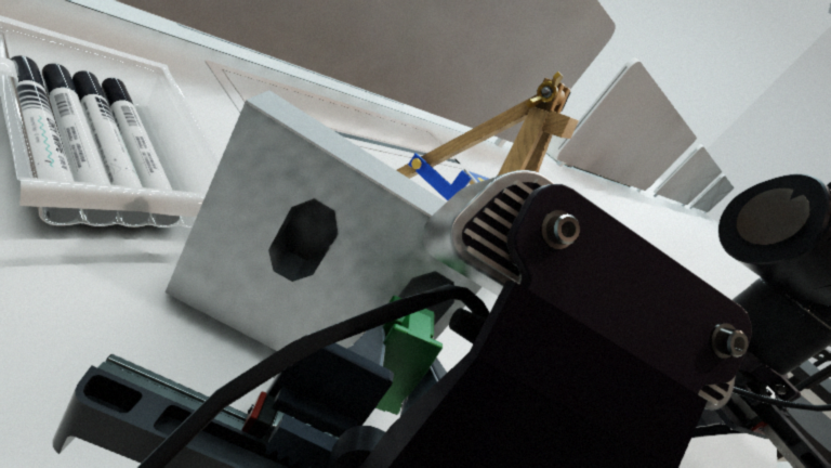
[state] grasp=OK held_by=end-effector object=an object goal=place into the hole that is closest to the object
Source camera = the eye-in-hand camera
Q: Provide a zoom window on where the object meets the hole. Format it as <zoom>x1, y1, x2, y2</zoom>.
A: <zoom>330, 280, 500, 450</zoom>
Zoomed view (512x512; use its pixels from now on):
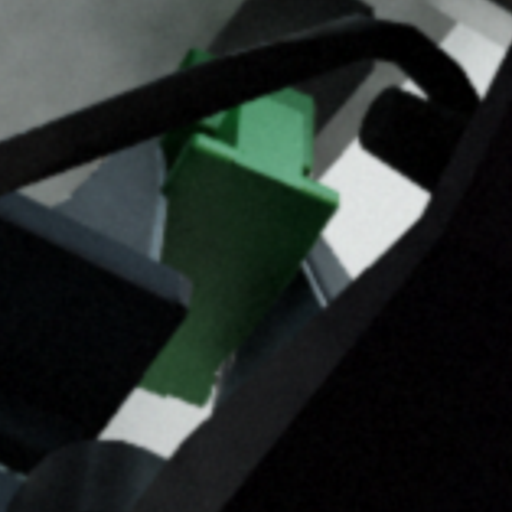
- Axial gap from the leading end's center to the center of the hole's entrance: 4.3 mm
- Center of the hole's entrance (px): [266, 88]
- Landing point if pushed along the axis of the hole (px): [220, 115]
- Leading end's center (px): [217, 132]
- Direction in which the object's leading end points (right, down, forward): [0.05, -0.44, 0.89]
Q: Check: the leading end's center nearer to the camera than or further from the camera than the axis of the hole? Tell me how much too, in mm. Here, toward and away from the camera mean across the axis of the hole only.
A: 7.0 mm further
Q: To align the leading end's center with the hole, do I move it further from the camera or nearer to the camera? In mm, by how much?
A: 7.0 mm nearer
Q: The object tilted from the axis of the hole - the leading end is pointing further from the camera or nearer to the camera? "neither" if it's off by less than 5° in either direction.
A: neither
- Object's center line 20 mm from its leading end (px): [206, 217]
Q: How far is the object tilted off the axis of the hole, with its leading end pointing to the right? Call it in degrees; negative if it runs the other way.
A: -2
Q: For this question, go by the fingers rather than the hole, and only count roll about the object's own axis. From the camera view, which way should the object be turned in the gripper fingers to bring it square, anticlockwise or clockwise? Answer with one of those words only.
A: clockwise
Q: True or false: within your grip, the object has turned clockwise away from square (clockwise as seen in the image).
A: False
